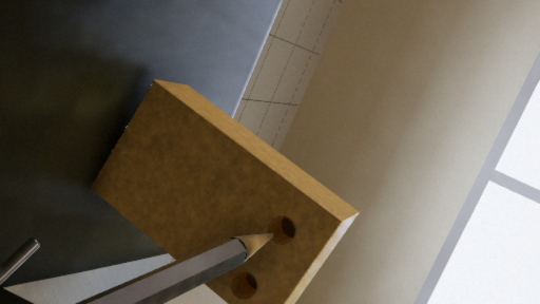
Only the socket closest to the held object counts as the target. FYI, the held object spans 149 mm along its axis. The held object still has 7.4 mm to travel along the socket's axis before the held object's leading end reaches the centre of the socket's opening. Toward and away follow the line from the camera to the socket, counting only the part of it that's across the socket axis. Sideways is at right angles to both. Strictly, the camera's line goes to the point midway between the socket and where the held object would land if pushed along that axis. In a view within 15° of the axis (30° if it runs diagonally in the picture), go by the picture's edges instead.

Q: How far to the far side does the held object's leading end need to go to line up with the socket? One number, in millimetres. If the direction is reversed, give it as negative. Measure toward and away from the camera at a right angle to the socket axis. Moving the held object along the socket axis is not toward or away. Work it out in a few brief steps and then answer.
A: Leading end at (271, 234), socket at (281, 230)
Gap along the axis ≈ 7.4 mm
Pushed straight in, it lands at (281, 230)
Its miss has a component of 0.3 px to the far side
Scale that way ≈ 3.5 px/mm
Offset = 0.3 / 3.5 = 0.1 mm
Answer: -0.1
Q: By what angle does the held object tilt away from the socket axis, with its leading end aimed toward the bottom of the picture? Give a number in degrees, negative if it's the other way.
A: -1
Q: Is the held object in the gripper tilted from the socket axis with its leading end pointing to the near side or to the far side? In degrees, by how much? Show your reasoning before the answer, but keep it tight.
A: If it were straight, the held object would be seen about 21° from end-on
It's seen about 36° from end-on
Its tail end leans 36 - 21 = 15° to the far side, so its leading end points to the near side
Answer: near side, 15 degrees
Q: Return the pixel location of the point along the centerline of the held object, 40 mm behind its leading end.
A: (167, 283)
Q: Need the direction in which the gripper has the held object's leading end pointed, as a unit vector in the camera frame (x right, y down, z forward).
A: [0.54, -0.14, 0.83]
